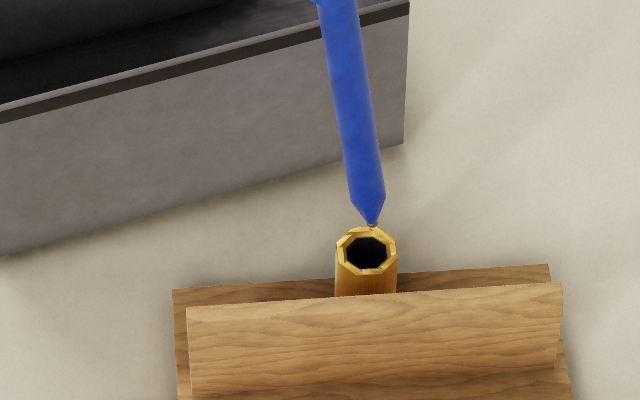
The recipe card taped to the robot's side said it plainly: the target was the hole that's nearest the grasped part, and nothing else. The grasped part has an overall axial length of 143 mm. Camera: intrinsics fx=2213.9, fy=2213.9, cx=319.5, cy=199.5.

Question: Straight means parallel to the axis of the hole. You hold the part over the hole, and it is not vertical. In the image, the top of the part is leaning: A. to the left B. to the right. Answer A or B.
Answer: A
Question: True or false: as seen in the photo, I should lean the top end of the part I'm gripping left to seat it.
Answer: False
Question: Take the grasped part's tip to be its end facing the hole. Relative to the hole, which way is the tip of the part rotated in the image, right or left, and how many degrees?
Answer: Right, 7 degrees
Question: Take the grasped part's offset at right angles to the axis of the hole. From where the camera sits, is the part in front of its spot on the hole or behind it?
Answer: behind
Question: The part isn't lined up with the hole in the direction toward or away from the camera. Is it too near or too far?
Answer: Too far
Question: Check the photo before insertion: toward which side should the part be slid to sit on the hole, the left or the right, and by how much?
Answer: The left, 2 mm
